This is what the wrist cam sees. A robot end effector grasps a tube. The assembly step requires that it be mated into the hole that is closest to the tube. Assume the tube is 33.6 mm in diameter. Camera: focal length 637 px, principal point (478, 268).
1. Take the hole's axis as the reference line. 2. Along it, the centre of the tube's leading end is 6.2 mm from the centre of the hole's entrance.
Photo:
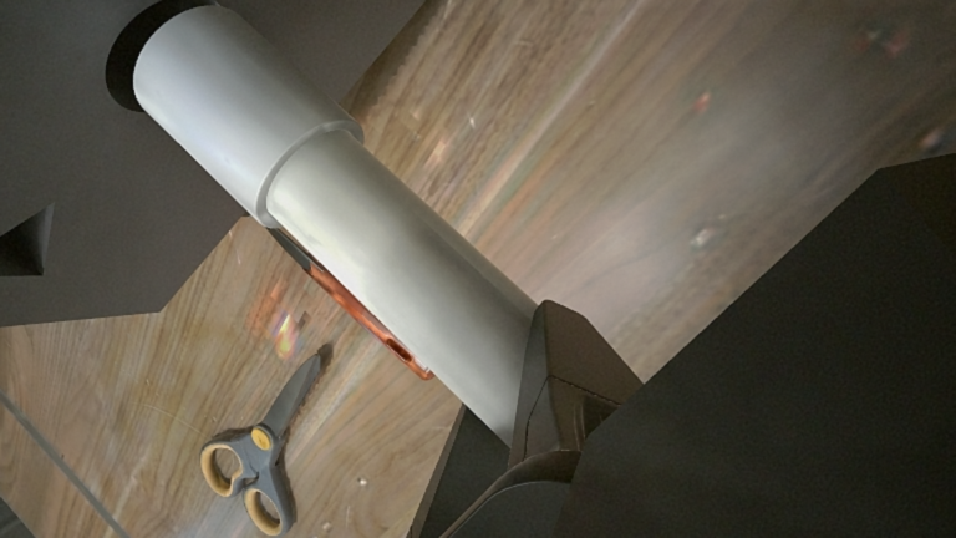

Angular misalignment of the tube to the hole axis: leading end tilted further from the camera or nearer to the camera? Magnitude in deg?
further, 4°

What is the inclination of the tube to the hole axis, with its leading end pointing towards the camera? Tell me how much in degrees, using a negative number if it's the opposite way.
-4

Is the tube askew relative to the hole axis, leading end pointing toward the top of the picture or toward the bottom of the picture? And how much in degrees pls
0°
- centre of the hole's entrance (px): (172, 56)
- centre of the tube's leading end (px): (195, 65)
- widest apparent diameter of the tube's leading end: 133 px
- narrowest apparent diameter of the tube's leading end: 96 px
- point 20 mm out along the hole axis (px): (225, 107)
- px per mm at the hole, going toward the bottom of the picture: 4.0
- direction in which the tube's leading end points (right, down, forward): [-0.72, -0.66, 0.18]
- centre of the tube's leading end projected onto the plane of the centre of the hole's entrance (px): (179, 49)
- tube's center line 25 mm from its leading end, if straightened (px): (262, 129)
